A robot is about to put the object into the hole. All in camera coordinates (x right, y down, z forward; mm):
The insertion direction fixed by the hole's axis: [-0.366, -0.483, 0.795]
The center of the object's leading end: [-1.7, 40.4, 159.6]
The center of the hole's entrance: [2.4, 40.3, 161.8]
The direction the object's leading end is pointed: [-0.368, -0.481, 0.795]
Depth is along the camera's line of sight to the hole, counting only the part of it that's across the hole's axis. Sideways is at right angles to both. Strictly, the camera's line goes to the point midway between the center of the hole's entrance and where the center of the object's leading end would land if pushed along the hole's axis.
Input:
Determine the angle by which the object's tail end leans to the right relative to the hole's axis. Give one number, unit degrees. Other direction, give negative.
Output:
0.2

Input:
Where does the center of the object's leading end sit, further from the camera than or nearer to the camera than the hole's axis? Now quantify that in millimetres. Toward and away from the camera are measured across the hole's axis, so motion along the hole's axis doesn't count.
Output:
Nearer, 3 mm

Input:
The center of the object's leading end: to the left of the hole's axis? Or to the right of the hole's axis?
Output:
Left
